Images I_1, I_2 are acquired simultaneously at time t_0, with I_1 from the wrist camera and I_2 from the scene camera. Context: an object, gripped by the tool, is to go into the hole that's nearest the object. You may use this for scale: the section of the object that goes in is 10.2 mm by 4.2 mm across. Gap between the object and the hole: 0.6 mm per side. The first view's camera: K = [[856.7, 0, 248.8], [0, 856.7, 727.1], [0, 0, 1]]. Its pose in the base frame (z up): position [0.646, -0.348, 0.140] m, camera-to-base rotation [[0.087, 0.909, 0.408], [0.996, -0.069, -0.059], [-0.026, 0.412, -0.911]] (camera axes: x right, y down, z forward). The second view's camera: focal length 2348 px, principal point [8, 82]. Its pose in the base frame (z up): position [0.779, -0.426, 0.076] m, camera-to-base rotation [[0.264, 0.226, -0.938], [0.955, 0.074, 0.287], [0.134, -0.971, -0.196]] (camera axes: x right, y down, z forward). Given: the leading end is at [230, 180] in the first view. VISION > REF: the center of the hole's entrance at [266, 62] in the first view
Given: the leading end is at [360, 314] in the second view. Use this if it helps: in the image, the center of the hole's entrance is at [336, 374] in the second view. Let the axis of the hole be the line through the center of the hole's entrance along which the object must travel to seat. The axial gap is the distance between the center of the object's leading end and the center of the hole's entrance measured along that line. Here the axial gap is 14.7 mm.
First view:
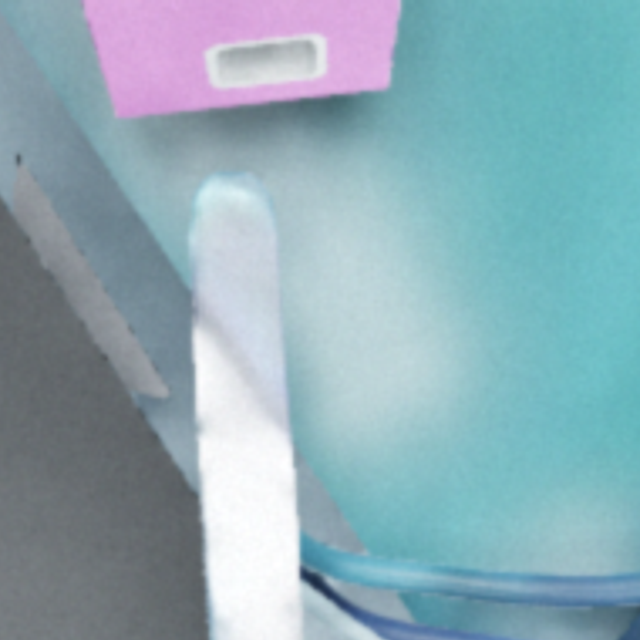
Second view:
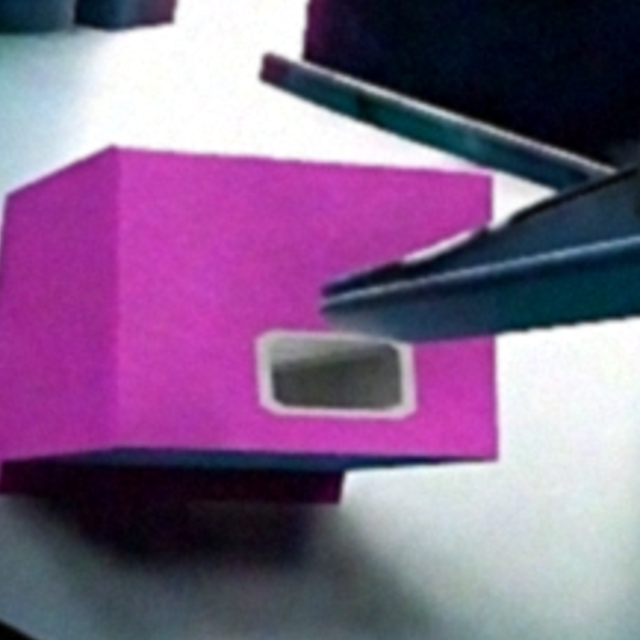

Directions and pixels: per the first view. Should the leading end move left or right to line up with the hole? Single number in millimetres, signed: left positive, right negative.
-5.0
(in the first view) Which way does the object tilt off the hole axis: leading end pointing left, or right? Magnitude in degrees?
1° right
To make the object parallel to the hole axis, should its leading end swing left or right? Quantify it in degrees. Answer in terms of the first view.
1° left
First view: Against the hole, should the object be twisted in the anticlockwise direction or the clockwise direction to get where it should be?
anticlockwise
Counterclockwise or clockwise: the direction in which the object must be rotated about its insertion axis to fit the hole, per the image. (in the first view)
counterclockwise
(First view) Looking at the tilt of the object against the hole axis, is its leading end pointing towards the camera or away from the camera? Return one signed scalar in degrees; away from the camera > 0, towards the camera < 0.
1
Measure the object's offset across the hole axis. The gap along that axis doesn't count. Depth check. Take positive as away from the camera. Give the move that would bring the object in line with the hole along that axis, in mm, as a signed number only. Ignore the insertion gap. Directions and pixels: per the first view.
+3.1
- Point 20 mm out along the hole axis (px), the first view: [279, 239]
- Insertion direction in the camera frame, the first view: [-0.07, -1.00, -0.01]
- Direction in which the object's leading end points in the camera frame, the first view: [-0.06, -1.00, 0.00]
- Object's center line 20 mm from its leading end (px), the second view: [492, 282]
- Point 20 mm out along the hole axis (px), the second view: [457, 355]
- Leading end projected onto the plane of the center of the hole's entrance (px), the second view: [278, 331]
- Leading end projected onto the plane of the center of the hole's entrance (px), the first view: [220, 45]
